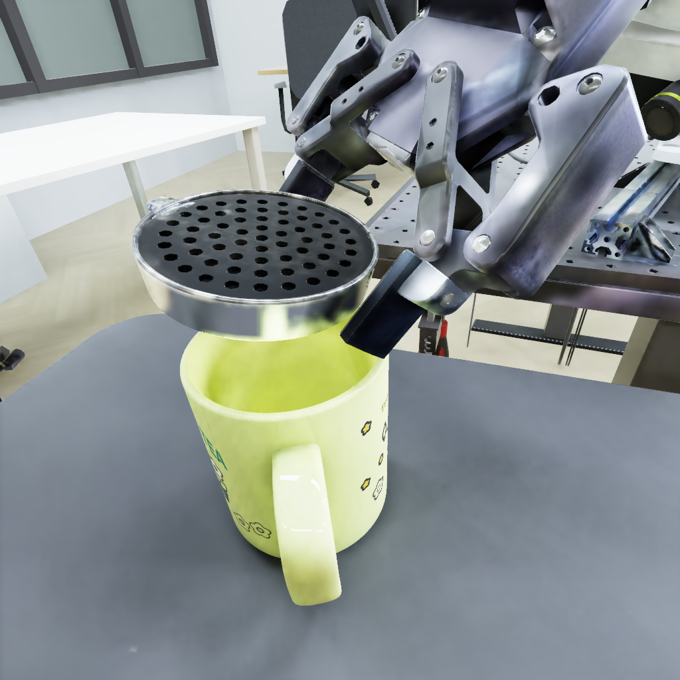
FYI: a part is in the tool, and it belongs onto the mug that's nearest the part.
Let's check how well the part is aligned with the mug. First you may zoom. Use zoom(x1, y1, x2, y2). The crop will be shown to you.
zoom(20, 160, 410, 550)
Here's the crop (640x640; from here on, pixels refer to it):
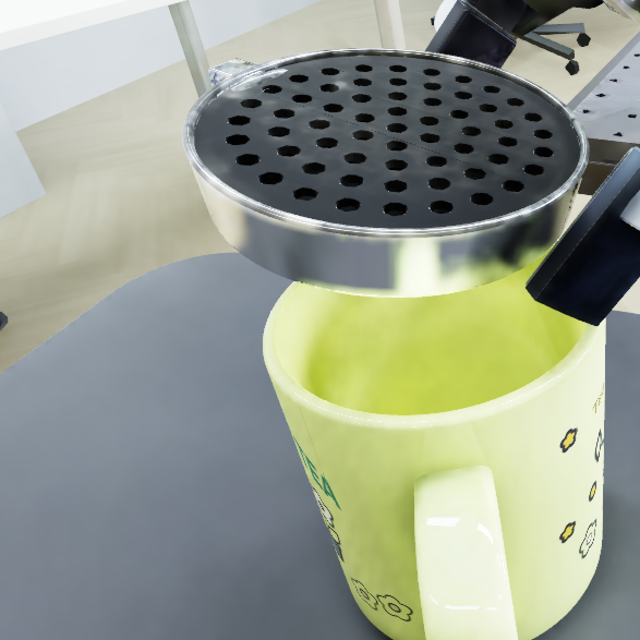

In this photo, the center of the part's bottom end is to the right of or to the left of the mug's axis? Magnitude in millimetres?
Left, 4.7 mm

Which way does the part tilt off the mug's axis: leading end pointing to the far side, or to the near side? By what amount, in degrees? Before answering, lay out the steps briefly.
Leading end at [397, 189]
10 mm back along its center line: [397, 152]
If it were straight, that would be at [390, 151]
The difference has a component of 1.6 px to the near side
At about 1.7 px/mm, that's 1.6 / 1.7 = 0.9 mm
Its top leans asin(0.9 / 10) = 5° that way, so its leading end points to the far side
Answer: Far side, 5°

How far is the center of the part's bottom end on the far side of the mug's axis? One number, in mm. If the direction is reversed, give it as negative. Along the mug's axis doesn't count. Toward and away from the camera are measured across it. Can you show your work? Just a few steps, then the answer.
Leading end at [397, 189], mug at [436, 301]
Gap along the axis ≈ 25.7 mm
Pushed straight on, it lands at [413, 275]
Its miss has a component of 28.9 px to the far side
Scale that way ≈ 2.16 px/mm
Offset = 28.9 / 2.16 = 13.4 mm
Answer: 13.4

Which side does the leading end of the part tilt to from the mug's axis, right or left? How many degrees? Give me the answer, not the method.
Left, 9°

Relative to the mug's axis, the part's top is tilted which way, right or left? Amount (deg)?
Right, 9°

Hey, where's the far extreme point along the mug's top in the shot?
[420, 219]

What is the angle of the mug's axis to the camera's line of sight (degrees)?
55°

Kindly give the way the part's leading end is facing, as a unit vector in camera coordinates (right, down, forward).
[-0.12, 0.77, 0.62]

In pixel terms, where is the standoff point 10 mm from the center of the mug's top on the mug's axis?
[430, 268]

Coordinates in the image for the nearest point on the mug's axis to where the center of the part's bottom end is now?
[421, 211]
